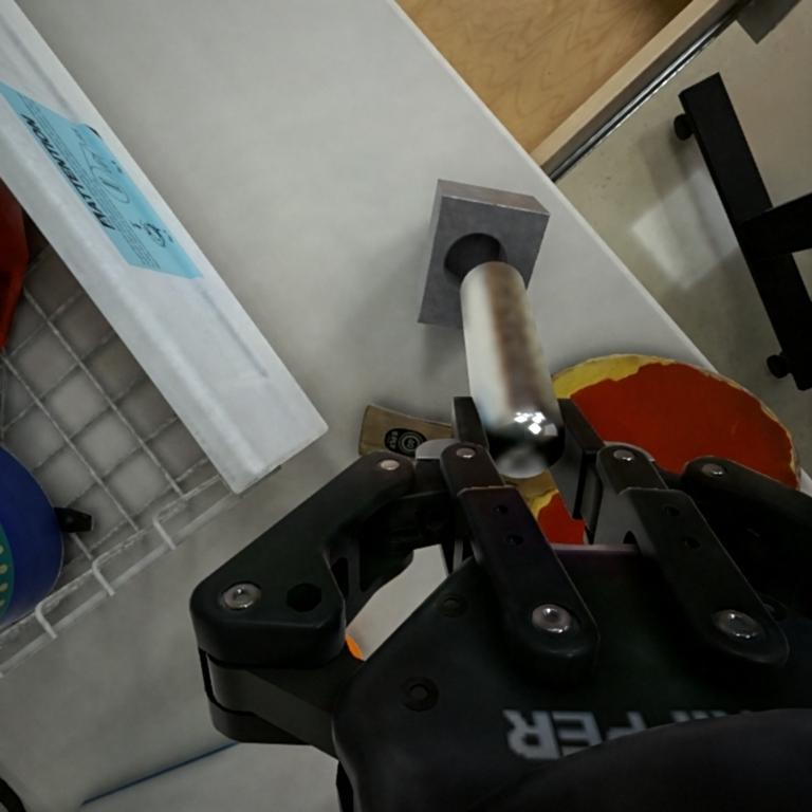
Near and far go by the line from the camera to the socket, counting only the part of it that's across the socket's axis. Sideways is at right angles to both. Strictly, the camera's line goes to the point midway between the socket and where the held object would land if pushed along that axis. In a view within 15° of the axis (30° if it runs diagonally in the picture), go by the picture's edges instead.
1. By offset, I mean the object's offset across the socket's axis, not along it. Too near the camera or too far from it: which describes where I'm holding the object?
Too far from it.
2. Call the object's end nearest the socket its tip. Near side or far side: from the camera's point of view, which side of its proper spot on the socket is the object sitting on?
Far side
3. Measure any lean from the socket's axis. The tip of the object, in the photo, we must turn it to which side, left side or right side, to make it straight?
left
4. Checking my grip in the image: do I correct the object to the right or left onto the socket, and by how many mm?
Left, 3 mm
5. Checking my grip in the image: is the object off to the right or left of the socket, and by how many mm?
Right, 3 mm
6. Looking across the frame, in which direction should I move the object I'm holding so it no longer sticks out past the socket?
To the left.
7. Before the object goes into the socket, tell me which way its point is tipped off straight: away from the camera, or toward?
Toward
